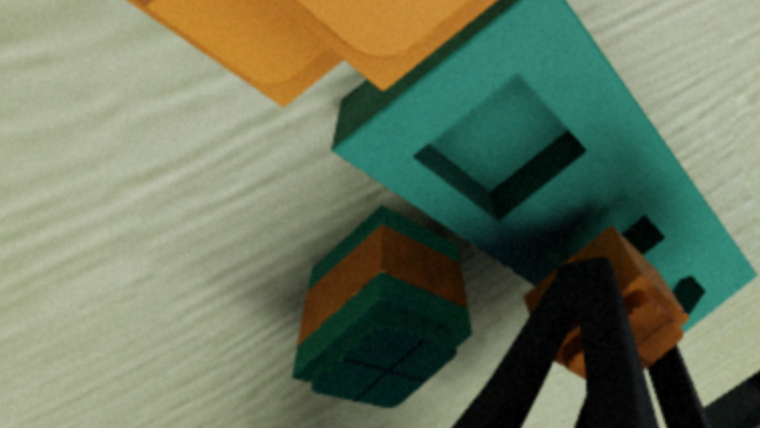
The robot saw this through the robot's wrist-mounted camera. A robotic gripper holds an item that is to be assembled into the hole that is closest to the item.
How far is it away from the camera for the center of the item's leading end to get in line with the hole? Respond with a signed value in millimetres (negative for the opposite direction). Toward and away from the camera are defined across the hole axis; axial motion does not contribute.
6.5
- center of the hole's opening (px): x=607, y=245
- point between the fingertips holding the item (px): x=615, y=285
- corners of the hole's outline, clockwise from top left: x=541, y=254, x=622, y=190, x=665, y=237, x=594, y=293
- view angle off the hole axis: 50°
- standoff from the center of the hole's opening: 15.8 mm
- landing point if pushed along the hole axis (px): x=578, y=246
